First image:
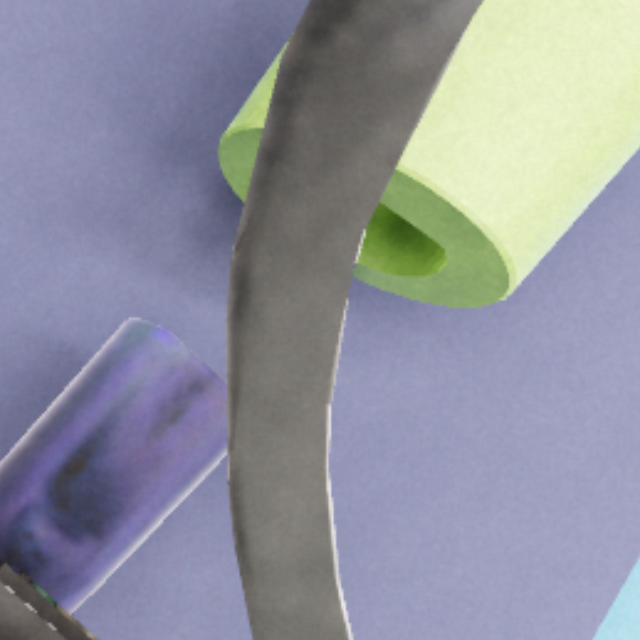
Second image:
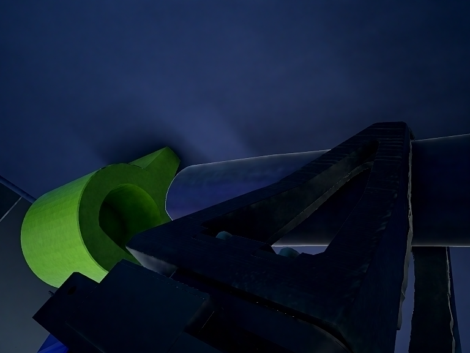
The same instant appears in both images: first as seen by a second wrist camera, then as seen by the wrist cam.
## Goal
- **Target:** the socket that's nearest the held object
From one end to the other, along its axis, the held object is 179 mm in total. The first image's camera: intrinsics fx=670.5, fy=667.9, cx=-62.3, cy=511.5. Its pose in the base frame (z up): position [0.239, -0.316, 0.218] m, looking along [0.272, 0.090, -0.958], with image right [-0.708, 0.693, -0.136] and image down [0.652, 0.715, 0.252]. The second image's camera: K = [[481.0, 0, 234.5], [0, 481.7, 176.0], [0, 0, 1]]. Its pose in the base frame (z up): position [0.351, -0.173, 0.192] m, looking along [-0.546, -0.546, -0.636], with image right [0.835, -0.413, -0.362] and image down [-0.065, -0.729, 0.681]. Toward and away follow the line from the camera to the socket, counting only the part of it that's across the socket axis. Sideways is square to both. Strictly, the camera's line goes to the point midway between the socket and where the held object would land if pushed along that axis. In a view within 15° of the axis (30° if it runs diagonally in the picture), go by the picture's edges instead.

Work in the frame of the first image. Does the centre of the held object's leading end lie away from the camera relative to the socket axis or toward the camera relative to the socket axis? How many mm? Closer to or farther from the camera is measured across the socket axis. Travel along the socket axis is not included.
Away, 4.6 mm

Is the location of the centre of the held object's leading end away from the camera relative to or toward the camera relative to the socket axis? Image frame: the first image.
Away

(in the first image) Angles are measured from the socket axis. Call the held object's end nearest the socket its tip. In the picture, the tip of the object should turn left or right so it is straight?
left

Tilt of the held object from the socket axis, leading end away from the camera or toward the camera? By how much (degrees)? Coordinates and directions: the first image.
Away, 7 degrees
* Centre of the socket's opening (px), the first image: (349, 223)
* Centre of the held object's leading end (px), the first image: (190, 369)
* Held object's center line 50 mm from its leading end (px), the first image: (24, 549)
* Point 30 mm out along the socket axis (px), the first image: (238, 367)
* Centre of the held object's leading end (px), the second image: (193, 204)
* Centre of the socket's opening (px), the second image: (131, 219)
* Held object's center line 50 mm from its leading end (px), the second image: (289, 199)
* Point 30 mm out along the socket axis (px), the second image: (172, 207)
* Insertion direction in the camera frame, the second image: [-0.72, 0.23, 0.66]
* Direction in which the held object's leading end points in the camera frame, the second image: [-0.75, 0.07, 0.65]
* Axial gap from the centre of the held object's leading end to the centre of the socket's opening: 34.6 mm
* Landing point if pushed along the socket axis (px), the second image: (146, 218)
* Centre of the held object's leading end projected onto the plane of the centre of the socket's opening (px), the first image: (309, 211)
